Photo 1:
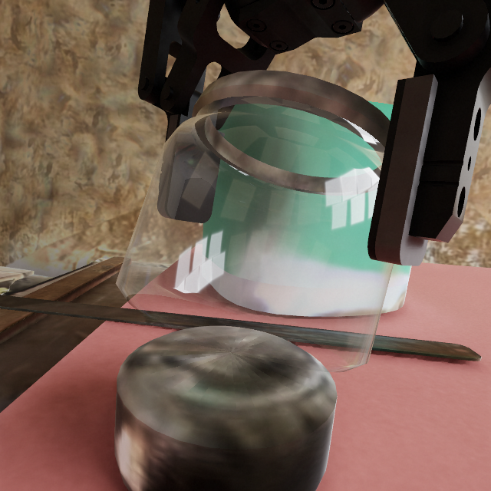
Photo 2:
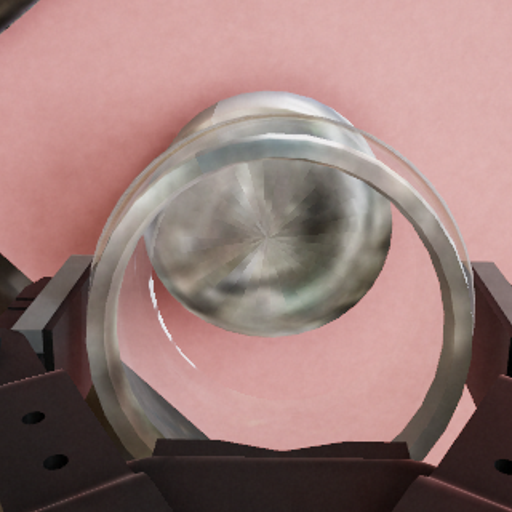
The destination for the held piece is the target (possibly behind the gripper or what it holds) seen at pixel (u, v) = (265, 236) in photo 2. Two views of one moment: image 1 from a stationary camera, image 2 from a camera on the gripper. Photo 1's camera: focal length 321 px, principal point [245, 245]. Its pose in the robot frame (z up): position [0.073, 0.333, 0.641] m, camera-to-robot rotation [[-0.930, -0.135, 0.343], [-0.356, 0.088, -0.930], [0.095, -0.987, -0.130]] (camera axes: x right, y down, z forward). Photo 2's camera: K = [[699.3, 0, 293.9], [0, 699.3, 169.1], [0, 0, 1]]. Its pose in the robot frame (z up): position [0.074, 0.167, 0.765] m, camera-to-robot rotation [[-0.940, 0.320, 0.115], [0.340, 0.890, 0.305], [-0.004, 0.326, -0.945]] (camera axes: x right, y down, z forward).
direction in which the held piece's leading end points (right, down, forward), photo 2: [0.00, -0.02, 1.00]
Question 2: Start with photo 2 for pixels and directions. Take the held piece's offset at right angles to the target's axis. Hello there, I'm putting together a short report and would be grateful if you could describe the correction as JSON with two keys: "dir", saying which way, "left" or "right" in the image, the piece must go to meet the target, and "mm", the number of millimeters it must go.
{"dir": "left", "mm": 5.5}
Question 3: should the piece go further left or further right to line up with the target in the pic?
further left
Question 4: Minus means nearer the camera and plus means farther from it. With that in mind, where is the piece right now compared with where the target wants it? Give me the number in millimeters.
+3.5 mm
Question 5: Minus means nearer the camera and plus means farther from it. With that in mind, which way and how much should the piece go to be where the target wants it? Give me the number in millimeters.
-3.5 mm
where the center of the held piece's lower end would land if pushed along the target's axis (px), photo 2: [285, 249]
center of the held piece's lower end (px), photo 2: [284, 269]
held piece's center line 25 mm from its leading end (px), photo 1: [261, 249]
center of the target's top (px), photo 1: [230, 353]
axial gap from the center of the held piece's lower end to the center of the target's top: 11.9 mm
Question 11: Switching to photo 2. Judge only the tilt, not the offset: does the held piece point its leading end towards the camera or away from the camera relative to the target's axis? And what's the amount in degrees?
18 degrees away
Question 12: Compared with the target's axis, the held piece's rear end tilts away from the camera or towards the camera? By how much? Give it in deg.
18 degrees towards
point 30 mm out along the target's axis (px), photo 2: [260, 290]
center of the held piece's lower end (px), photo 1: [237, 326]
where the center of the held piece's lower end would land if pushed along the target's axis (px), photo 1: [234, 362]
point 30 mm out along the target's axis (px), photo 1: [239, 264]
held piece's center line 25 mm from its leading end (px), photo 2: [282, 288]
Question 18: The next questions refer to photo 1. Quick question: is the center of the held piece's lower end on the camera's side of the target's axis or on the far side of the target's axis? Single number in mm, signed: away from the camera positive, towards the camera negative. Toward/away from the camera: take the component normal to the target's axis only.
-6.3
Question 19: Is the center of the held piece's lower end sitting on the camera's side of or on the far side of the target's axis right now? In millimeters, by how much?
6.3 mm to the camera's side
